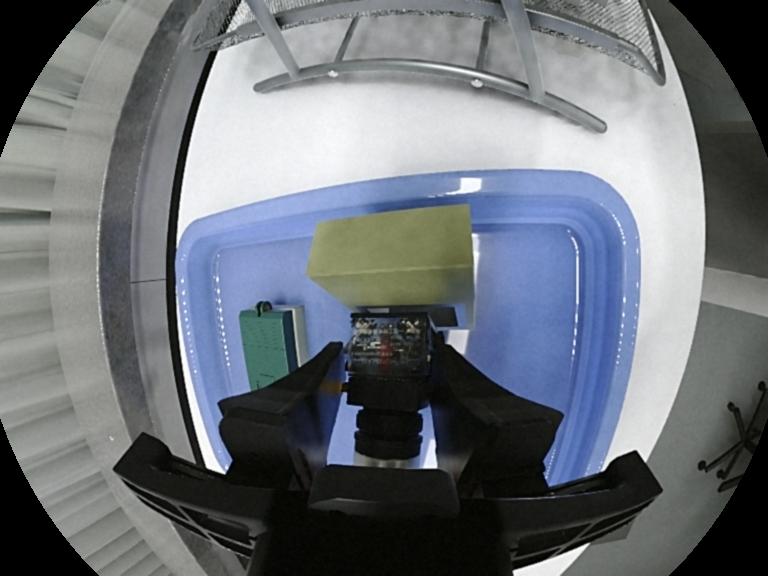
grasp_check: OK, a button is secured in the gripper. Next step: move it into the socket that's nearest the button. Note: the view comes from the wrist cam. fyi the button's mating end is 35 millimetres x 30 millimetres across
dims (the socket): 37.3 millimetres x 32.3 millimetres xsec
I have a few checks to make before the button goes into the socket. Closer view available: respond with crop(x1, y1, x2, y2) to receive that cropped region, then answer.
crop(280, 240, 530, 490)
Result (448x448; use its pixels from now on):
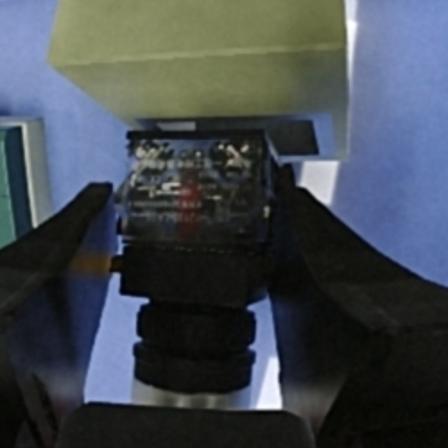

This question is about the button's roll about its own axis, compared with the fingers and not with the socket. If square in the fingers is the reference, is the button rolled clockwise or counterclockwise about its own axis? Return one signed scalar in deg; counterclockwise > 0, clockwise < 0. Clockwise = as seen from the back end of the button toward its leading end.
15

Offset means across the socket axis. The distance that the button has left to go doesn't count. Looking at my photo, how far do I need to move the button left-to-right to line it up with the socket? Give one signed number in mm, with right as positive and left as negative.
+9 mm

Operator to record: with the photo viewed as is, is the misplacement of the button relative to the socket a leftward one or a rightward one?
Leftward

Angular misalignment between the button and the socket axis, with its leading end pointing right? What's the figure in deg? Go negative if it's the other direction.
0

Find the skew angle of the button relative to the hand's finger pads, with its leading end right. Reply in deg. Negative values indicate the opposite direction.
2

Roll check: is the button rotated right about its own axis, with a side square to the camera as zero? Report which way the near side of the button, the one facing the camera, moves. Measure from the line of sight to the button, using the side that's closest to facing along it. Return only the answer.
no
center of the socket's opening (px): (244, 141)
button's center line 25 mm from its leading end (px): (202, 243)
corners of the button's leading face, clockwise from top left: (126, 129), (264, 128), (280, 157), (167, 157)
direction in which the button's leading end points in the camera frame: [0.07, -0.94, 0.35]
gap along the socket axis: 2 mm
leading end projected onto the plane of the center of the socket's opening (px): (209, 138)
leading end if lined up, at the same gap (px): (244, 147)
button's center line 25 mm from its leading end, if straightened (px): (201, 242)
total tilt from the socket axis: 1°
